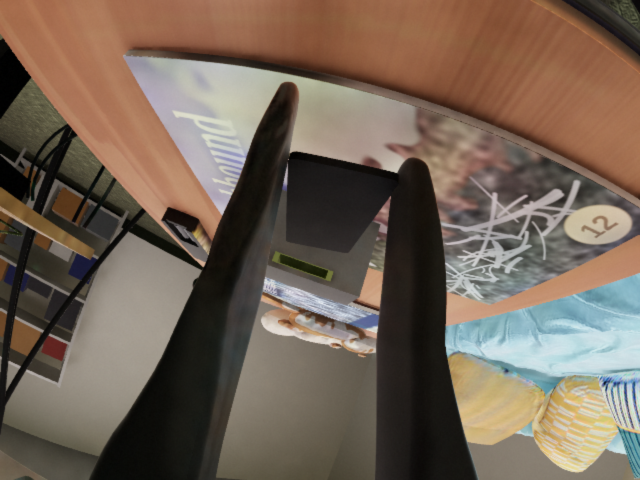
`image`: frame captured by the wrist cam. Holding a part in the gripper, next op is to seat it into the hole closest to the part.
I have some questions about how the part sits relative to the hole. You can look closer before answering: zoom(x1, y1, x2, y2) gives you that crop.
zoom(220, 120, 430, 330)
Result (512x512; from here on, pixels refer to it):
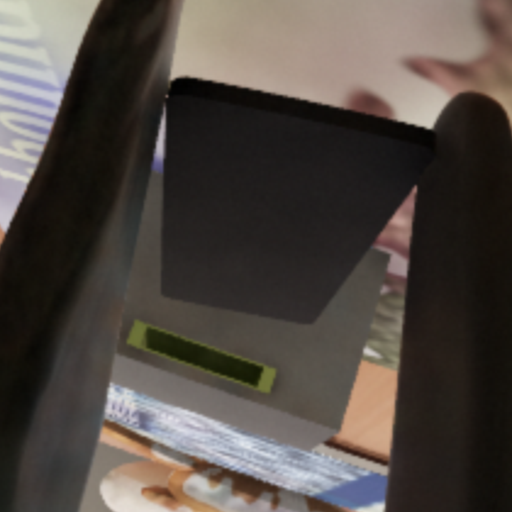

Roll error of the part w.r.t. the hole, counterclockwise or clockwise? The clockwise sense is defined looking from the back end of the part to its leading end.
counterclockwise

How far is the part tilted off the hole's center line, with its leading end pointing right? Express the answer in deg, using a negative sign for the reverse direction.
1

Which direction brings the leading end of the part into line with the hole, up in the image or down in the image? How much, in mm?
3.8 mm up

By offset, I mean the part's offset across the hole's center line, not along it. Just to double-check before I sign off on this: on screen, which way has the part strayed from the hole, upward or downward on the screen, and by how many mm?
Downward, 3.8 mm

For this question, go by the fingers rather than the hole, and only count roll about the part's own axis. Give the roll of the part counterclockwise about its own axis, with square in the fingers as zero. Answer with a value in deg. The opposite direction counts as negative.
0

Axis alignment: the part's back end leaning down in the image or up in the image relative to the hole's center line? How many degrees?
1 degree down
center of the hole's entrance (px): [201, 356]
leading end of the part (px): [238, 306]
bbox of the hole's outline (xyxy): [139, 326, 263, 387]
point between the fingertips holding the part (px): [323, 18]
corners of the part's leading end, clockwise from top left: [164, 286], [313, 314], [311, 325], [162, 297]
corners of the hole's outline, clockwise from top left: [147, 326], [263, 367], [257, 387], [139, 345]
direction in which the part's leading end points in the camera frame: [-0.10, 0.28, 0.95]

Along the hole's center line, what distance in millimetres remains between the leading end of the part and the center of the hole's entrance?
Can't tell exactly from nearly end-on: roughly 49 to 69 mm. A side view would help.
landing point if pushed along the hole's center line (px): [213, 372]
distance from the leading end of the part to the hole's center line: 4.6 mm
